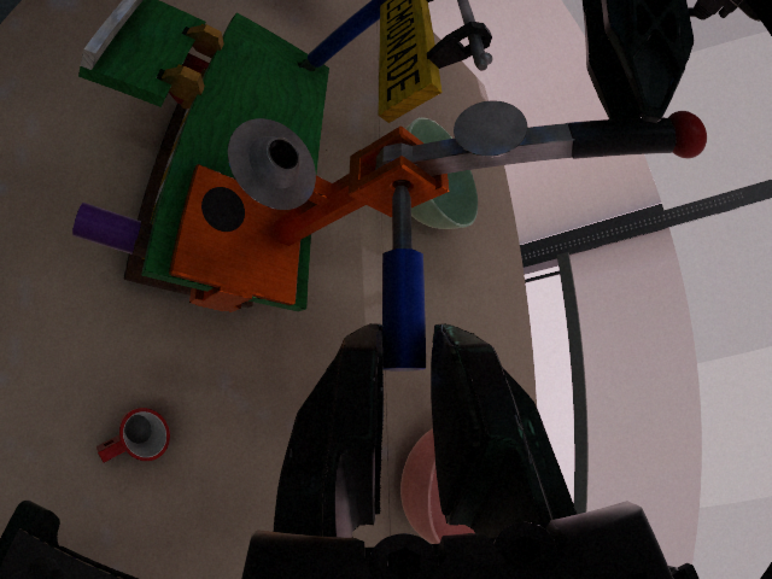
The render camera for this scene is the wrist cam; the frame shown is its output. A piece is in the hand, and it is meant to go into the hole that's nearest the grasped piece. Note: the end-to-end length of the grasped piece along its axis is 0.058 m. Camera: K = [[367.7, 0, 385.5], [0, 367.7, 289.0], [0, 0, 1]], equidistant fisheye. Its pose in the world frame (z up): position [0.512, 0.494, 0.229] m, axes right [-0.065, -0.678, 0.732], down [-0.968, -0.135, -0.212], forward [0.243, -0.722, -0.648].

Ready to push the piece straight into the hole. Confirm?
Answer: Not yet. Shift the piece 4.7 mm farther from the camera. Then slide it straight in.

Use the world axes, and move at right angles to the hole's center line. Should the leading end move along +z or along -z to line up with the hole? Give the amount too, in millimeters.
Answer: -z, 2.9 mm

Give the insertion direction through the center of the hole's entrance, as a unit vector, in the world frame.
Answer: [1.00, -0.08, 0.02]

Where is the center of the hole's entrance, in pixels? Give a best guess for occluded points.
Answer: (401, 186)

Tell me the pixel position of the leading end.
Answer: (401, 187)

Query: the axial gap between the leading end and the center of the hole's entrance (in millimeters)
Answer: 3.7 mm

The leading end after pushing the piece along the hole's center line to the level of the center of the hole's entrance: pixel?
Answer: (401, 178)
